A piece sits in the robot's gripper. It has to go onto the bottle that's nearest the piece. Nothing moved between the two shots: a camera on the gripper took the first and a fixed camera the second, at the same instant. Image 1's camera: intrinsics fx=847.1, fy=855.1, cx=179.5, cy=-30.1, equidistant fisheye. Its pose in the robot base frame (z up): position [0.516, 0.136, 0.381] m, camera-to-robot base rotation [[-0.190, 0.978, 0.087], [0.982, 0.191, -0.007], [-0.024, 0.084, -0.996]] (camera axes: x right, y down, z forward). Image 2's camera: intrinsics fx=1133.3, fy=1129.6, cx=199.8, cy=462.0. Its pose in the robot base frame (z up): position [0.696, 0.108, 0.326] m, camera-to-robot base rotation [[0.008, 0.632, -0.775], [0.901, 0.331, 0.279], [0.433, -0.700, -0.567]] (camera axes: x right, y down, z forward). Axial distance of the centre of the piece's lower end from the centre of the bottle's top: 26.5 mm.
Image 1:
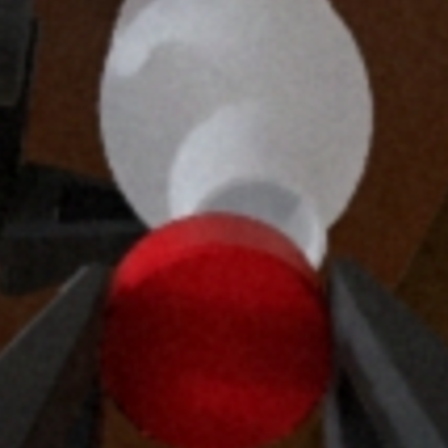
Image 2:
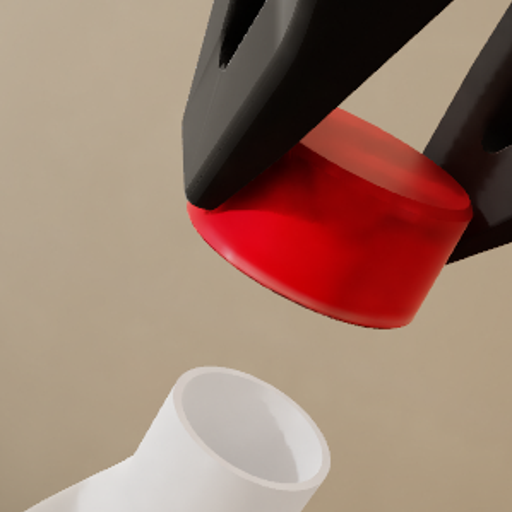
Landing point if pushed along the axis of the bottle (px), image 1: (213, 243)
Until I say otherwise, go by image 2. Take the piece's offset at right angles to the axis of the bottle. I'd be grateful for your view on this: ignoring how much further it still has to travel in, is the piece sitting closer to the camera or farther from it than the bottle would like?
closer
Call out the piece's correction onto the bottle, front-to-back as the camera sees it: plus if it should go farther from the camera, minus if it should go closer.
+4.1 mm
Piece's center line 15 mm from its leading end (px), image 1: (217, 357)
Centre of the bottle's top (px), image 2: (253, 425)
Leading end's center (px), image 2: (301, 258)
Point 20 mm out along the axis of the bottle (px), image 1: (264, 292)
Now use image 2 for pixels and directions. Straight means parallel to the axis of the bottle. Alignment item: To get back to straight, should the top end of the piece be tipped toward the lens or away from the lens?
The top end should be tipped 5° toward the lens.
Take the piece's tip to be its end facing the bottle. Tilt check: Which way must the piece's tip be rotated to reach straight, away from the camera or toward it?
The tip must be rotated 5° away from the camera.
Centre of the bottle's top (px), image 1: (256, 241)
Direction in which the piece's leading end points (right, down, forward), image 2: [-0.41, 0.77, 0.49]
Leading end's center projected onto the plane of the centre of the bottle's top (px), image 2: (206, 414)
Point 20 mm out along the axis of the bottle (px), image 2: (324, 314)
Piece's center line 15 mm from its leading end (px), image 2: (359, 148)
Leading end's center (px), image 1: (215, 314)
